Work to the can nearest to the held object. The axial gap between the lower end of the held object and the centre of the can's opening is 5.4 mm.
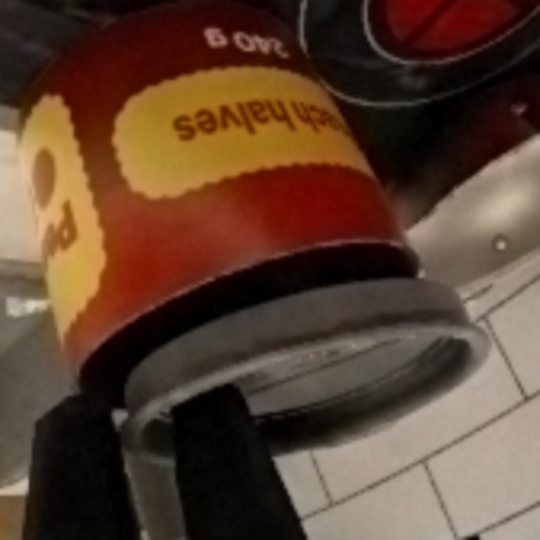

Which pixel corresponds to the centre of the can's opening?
(252, 340)
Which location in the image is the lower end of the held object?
(297, 358)
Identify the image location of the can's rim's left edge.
(87, 399)
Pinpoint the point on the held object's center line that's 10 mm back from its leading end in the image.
(310, 409)
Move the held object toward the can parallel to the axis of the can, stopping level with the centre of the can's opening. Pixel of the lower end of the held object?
(286, 332)
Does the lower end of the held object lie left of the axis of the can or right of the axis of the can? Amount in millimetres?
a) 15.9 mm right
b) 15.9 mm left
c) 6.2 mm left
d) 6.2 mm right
d
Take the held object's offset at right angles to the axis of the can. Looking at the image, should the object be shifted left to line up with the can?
Yes
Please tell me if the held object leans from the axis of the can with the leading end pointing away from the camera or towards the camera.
away
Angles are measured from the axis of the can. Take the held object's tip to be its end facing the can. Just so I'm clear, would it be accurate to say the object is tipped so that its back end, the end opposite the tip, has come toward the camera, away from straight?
Yes
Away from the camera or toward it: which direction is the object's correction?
Toward the camera.
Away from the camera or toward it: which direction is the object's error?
Away from the camera.
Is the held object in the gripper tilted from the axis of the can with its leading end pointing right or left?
right
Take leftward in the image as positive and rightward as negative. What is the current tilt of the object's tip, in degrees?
-7°
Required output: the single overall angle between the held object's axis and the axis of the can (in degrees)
7 degrees
